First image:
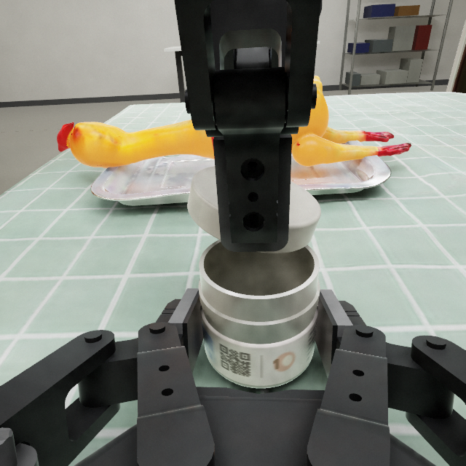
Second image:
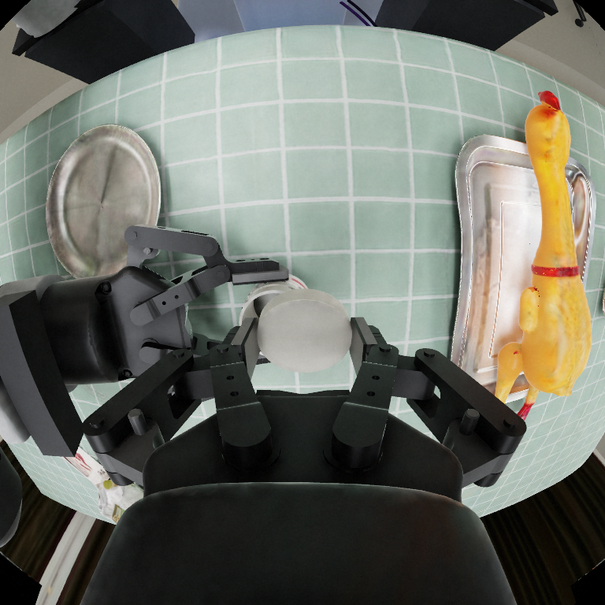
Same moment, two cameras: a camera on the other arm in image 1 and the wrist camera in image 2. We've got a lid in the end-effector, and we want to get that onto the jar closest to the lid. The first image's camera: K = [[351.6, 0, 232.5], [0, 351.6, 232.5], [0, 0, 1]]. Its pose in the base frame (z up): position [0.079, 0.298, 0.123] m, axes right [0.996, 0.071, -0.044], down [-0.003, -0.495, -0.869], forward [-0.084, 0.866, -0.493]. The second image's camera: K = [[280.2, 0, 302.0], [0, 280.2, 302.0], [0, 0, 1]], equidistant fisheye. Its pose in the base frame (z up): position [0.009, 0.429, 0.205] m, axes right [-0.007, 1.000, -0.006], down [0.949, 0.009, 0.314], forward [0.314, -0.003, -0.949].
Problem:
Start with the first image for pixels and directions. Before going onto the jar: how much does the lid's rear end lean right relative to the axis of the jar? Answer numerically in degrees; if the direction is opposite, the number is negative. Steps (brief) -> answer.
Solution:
Leading end at (250, 216)
10 mm back along its center line: (256, 194)
If it were straight, that would be at (250, 193)
The difference has a component of 6.6 px right
At about 2.49 px/mm, that's 6.6 / 2.49 = 2.7 mm
Its rear end leans asin(2.7 / 10) = 16° that way, so its leading end points left
Final answer: 16
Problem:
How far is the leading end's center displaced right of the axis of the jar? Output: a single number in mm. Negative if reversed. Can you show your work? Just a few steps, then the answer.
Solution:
Leading end at (250, 216), jar at (258, 259)
Gap along the axis ≈ 9.8 mm
Pushed straight on, it lands at (251, 236)
Its miss has a component of 6.8 px left
Scale that way ≈ 2.46 px/mm
Offset = 6.8 / 2.46 = 2.8 mm
Final answer: -2.8
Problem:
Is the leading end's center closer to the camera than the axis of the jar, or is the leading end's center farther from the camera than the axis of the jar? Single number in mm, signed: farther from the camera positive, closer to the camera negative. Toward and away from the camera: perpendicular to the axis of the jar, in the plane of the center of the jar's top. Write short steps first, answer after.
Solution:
The first image: leading end at (250, 216), jar at (258, 259)
The second image: leading end at (304, 327), jar at (275, 325)
Let g be the gap along the axis, d the offset away from the first image's camera, and s the offset to the right in the first image
s ≈ -2.8 mm
In the first image it looks 18.3 mm out along the axis: 0.83 g + 0.56 d + 0.01 s = 18.3
In the second image it looks 16.6 mm across the axis (right is positive): 0.96 d + 0.27 s = 16.6
Solving: g = 9.9 mm, d = 18.1 mm
Final answer: 18.1
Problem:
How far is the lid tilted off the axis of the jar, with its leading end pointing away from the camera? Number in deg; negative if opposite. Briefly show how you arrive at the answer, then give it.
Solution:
Leading end at (250, 216)
10 mm back along its center line: (256, 194)
If it were straight, that would be at (250, 193)
The difference has a component of 0.1 px closer to the camera
At about 0.99 px/mm, that's 0.1 / 0.99 = 0.1 mm
Its rear end leans asin(0.1 / 10) = 1° that way, so its leading end points farther from the camera
Final answer: 1
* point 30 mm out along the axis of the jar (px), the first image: (257, 187)
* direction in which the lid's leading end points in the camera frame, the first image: [-0.22, 0.84, 0.50]
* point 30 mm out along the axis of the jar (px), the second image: (269, 348)
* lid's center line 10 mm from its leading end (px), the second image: (304, 339)
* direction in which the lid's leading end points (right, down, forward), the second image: [0.01, -0.55, 0.83]
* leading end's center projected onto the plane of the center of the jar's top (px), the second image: (304, 321)
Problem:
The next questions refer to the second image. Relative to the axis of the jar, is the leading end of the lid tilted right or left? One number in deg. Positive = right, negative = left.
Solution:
-2
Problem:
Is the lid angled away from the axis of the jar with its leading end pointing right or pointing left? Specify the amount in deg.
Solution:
2° left
